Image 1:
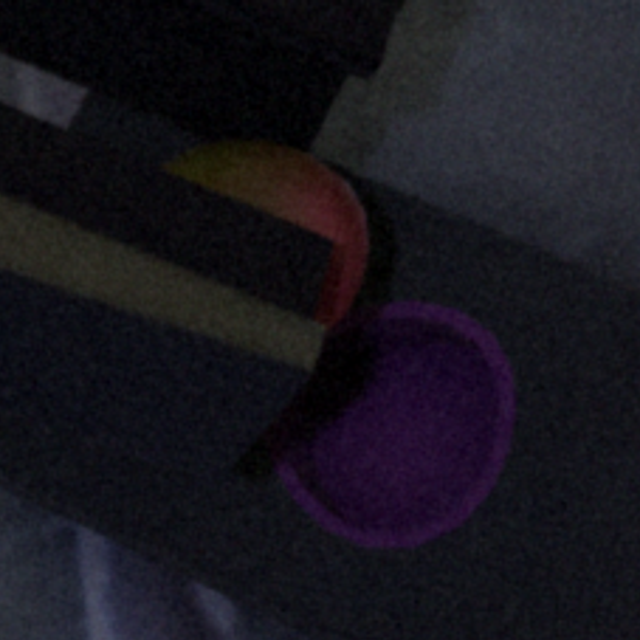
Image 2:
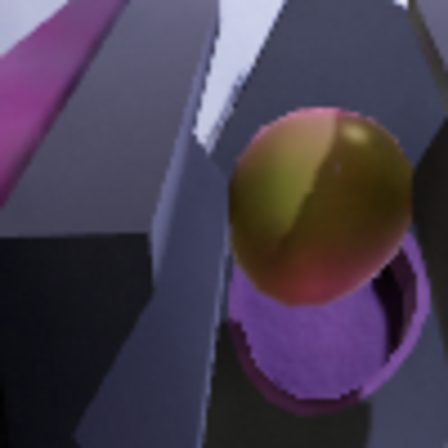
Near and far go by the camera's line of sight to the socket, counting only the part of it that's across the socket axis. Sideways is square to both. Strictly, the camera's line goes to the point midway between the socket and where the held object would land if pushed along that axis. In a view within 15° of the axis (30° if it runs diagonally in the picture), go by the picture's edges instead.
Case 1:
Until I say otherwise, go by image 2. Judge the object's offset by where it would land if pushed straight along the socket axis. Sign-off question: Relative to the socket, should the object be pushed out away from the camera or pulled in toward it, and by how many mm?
Out away from the camera, 2.6 mm
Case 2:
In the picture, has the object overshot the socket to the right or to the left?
It has overshot to the left.
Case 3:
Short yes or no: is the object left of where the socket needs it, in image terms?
Yes
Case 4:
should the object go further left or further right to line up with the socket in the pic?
further right
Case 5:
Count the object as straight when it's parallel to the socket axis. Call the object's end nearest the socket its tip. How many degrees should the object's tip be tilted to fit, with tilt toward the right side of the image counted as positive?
-4°
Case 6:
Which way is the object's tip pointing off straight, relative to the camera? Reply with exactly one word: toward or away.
toward
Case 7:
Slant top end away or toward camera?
toward
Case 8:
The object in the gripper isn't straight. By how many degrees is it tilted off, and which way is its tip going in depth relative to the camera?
8°, tip toward the camera
